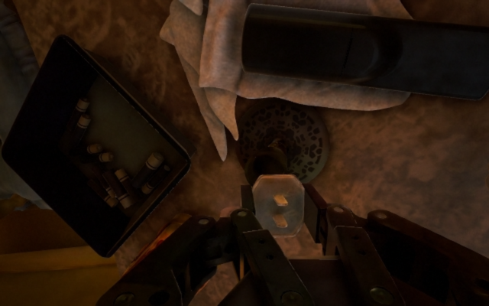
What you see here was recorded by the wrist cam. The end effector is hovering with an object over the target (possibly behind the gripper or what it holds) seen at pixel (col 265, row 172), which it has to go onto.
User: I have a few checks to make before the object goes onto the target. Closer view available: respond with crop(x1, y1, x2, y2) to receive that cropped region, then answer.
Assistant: crop(190, 110, 350, 270)
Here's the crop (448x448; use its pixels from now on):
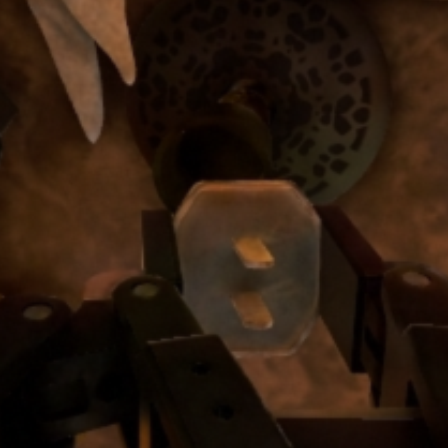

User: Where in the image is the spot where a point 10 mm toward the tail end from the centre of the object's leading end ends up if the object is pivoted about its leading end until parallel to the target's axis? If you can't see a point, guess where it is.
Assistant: (237,287)

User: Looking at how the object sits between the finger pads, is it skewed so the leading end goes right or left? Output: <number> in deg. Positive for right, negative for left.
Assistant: 0

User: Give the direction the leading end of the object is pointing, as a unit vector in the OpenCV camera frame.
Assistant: [-0.05, -0.11, 0.99]

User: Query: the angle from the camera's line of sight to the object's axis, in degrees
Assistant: 20

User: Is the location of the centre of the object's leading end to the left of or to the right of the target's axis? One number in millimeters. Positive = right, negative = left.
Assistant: 15

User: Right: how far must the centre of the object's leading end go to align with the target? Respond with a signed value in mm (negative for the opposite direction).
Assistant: -15

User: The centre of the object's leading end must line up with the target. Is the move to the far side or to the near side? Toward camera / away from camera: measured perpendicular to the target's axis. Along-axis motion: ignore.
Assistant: Near side

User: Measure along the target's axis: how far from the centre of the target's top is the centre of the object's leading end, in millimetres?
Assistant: 16 mm

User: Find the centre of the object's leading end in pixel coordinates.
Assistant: (243,266)

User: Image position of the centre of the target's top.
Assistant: (211,175)

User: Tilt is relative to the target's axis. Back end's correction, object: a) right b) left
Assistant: b

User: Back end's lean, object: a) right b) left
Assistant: a

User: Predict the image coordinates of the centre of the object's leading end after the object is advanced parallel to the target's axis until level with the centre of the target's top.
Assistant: (251,238)

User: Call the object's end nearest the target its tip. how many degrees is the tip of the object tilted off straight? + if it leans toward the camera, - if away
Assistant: -14°

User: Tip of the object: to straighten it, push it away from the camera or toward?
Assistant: Toward
